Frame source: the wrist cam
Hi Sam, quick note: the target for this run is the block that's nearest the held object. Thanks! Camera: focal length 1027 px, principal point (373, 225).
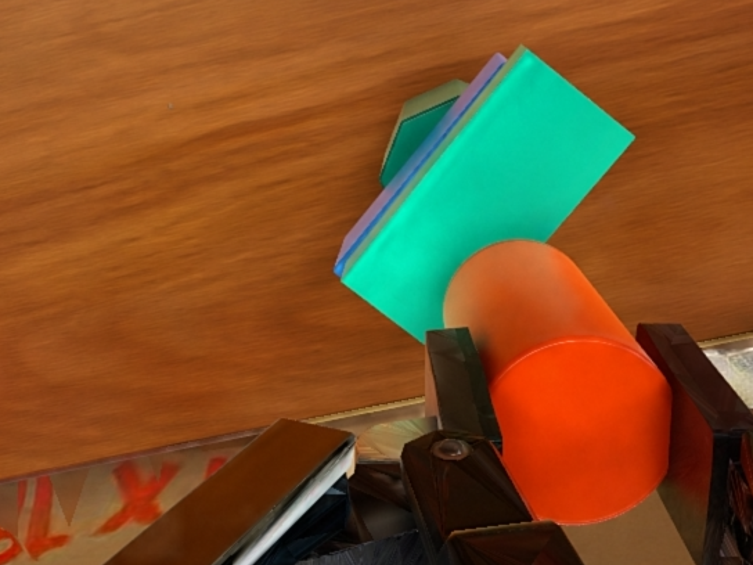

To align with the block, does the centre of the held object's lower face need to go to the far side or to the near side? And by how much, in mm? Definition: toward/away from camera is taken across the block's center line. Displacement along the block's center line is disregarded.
20.0 mm to the near side
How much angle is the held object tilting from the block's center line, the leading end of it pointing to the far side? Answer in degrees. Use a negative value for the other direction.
0
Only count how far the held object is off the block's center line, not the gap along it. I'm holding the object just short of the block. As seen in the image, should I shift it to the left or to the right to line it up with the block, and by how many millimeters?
To the left, 1.2 mm
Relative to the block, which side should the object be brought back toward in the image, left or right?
Left
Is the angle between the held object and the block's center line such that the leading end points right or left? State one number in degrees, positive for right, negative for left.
-3
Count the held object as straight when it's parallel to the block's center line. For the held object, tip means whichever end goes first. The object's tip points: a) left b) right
a
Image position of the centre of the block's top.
(484, 210)
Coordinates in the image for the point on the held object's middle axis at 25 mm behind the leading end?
(536, 351)
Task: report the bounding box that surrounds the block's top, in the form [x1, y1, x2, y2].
[338, 48, 636, 360]
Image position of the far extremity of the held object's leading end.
(533, 376)
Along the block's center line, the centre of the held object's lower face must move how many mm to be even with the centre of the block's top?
Unclear from nearly end-on: about 0 to 12 mm. A side view would help.
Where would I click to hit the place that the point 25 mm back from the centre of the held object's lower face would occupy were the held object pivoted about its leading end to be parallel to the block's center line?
(528, 353)
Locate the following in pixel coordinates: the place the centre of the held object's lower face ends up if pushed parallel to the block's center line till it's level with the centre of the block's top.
(513, 300)
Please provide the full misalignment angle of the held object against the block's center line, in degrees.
3
